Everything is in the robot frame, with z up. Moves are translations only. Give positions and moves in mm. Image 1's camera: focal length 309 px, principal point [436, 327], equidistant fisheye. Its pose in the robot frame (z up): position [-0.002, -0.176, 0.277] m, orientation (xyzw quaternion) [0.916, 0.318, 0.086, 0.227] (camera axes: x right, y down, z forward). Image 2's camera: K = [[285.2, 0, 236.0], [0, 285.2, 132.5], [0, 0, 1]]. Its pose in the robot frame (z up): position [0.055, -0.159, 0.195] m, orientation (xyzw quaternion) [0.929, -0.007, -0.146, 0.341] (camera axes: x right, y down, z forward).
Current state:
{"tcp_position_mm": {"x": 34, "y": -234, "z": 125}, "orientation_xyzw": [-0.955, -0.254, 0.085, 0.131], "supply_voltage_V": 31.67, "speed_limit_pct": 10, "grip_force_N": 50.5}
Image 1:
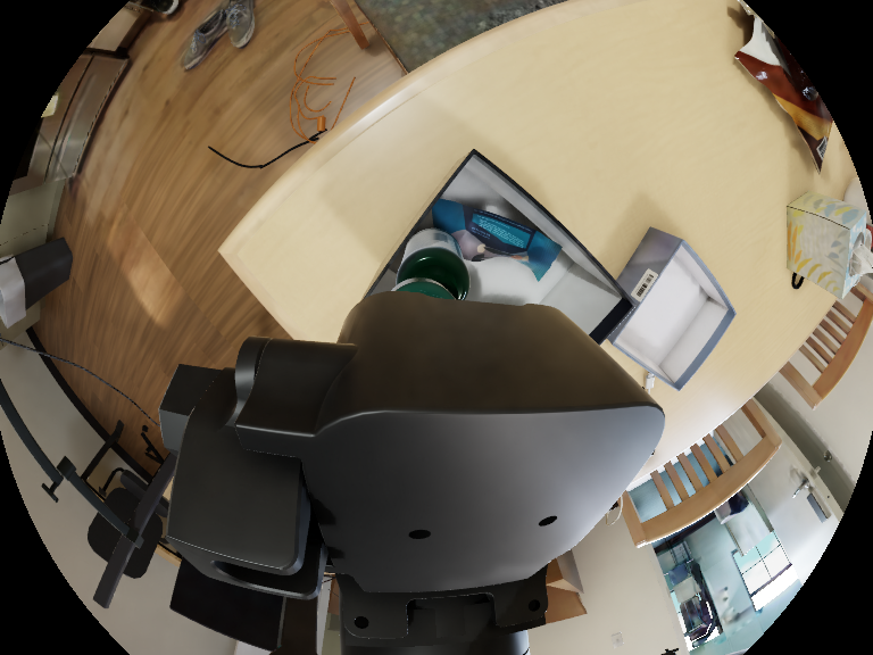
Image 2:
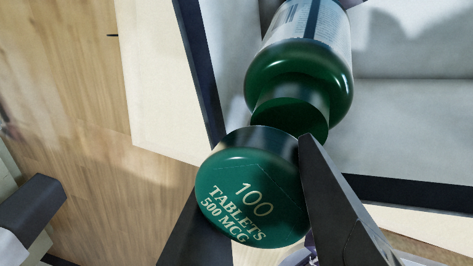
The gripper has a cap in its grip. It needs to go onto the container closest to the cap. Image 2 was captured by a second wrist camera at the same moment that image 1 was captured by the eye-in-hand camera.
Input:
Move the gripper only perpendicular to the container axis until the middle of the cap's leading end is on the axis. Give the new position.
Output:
{"x": 40, "y": -229, "z": 125}
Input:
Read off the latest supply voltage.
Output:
31.67 V
